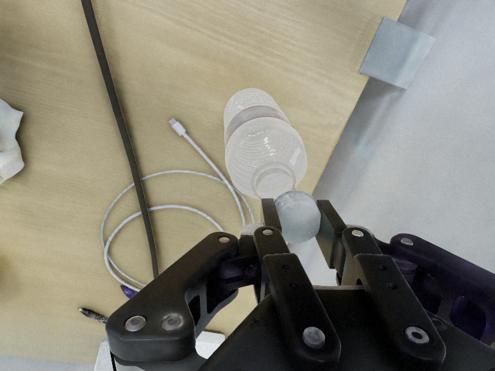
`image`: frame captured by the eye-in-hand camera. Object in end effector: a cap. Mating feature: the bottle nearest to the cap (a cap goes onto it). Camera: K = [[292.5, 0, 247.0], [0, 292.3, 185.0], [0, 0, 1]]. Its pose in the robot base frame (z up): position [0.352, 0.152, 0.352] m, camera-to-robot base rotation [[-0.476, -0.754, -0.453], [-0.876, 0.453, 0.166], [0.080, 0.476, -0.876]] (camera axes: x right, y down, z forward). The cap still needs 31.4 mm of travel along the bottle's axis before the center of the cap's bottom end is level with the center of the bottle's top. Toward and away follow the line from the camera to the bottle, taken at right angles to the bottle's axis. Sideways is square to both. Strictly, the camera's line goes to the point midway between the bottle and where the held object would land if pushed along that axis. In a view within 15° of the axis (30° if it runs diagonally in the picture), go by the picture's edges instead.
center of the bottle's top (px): (274, 185)
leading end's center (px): (293, 213)
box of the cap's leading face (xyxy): [269, 190, 318, 234]
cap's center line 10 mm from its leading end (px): (297, 221)
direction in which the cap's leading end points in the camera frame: [-0.03, -0.36, 0.93]
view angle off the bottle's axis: 30.0°
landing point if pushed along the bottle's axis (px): (283, 187)
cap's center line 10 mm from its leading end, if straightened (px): (297, 223)

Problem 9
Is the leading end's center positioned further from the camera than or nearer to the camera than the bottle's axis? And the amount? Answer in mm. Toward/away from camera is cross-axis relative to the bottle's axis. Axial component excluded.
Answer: 4.1 mm further

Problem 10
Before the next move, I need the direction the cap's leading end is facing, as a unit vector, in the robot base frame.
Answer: [-0.14, 0.01, -0.99]

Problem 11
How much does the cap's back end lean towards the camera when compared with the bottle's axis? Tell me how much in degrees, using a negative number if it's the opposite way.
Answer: +8.0

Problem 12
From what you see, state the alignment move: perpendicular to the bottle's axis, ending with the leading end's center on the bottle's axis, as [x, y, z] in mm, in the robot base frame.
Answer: [4.8, 4.7, 0.0]

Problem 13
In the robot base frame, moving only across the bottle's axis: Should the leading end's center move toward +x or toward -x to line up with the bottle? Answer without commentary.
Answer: +x

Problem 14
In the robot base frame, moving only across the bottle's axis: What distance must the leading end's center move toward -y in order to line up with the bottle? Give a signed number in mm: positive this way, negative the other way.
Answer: -4.7
